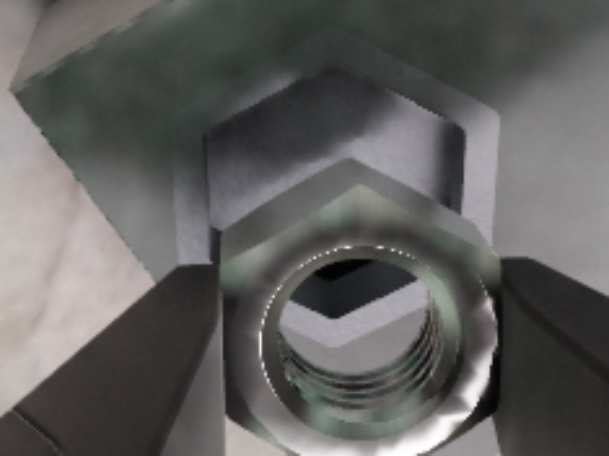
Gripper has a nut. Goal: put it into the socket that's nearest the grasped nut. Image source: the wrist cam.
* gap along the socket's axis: 17.5 mm
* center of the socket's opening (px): (333, 197)
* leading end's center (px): (348, 293)
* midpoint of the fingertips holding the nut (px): (332, 317)
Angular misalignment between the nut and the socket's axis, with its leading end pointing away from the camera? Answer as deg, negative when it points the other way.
15
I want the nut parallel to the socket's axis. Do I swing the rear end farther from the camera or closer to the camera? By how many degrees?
farther, 15 degrees
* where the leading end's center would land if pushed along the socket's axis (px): (336, 199)
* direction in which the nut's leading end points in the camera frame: [0.00, -0.18, 0.98]
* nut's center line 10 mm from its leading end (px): (359, 333)
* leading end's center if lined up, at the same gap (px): (345, 292)
